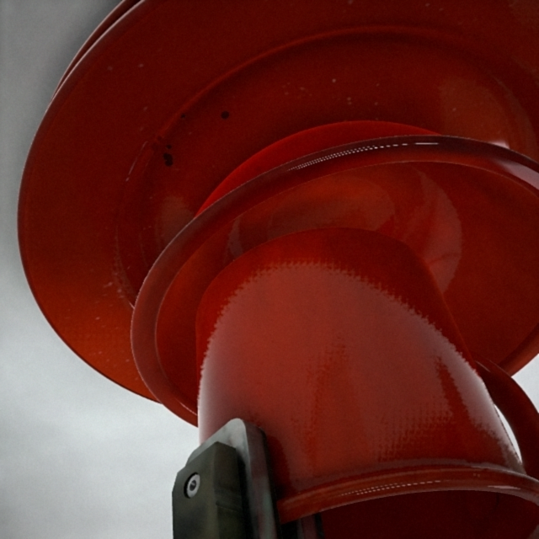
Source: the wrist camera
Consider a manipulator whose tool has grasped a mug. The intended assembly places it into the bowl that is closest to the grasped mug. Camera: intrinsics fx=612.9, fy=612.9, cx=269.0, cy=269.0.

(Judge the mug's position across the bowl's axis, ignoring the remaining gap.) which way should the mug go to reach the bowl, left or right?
right
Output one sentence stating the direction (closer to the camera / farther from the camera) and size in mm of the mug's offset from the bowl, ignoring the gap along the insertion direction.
The mug is 25.2 mm closer to the camera.
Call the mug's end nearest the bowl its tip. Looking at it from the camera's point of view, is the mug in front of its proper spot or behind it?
front
